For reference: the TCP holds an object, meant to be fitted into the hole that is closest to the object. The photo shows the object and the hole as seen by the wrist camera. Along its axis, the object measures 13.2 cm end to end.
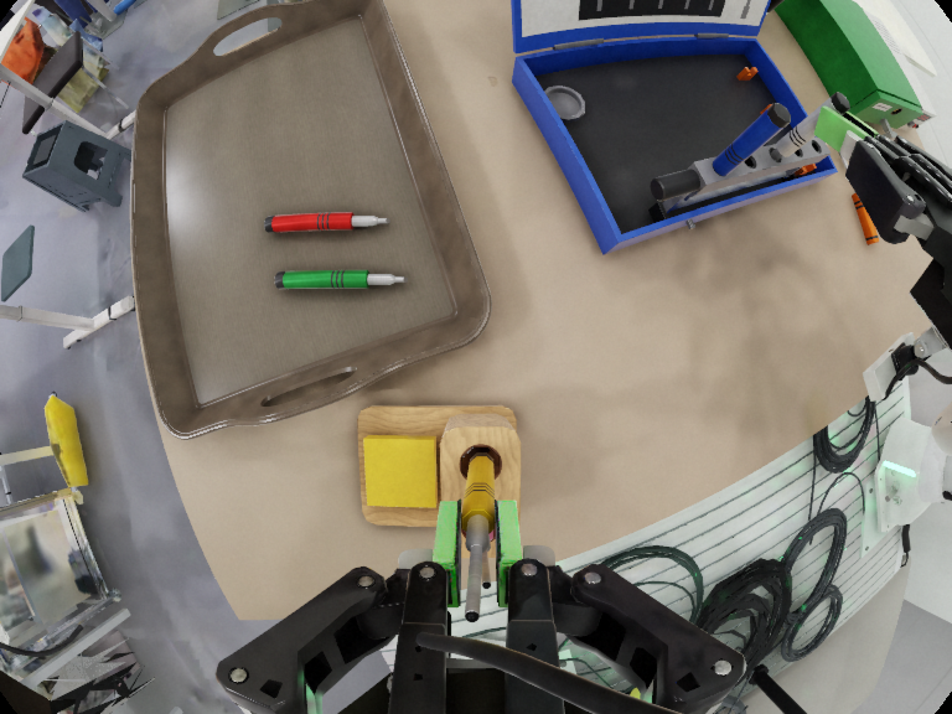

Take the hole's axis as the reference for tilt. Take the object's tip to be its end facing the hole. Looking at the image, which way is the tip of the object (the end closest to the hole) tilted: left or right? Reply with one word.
right
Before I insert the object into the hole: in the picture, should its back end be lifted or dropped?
Lifted
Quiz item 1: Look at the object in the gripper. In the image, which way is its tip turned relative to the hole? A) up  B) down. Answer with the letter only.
A
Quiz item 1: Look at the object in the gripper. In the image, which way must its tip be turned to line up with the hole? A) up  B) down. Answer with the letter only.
B
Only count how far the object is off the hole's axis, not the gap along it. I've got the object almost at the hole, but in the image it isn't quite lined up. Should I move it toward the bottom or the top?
bottom
